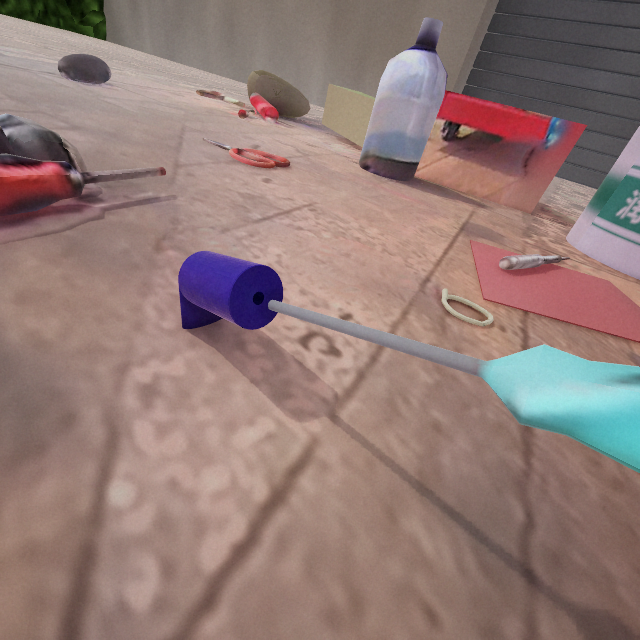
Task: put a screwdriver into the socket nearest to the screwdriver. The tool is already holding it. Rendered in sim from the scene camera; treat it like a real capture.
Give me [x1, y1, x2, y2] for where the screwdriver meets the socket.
[250, 250, 350, 350]
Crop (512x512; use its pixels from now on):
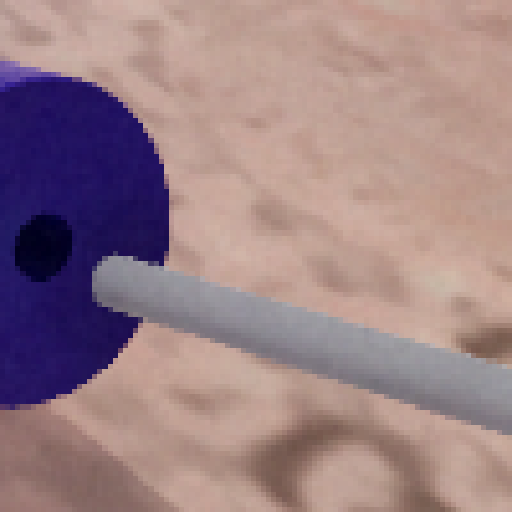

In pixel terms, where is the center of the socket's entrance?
[43, 247]

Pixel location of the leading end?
[113, 281]

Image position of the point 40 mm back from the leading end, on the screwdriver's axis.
[446, 382]

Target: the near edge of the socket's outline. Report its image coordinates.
[17, 237]

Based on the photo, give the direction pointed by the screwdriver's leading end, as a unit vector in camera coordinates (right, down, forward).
[-0.76, -0.23, 0.60]

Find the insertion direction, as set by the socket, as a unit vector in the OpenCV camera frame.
[-0.74, -0.27, 0.62]

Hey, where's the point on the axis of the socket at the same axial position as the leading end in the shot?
[96, 267]

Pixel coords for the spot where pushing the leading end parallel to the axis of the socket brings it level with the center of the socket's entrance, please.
[60, 261]

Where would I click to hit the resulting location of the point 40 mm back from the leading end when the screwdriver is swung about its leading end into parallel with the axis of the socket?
[435, 402]

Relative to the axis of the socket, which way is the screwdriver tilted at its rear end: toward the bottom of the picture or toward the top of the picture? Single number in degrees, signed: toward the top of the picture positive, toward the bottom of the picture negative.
+3

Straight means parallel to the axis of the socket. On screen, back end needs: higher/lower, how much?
Lower, 3°

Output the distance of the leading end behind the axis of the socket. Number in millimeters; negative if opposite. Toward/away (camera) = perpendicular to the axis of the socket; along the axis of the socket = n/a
+3

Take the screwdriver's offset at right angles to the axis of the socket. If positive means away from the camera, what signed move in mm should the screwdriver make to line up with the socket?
-3 mm

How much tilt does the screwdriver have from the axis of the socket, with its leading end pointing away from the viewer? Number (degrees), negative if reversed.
-1
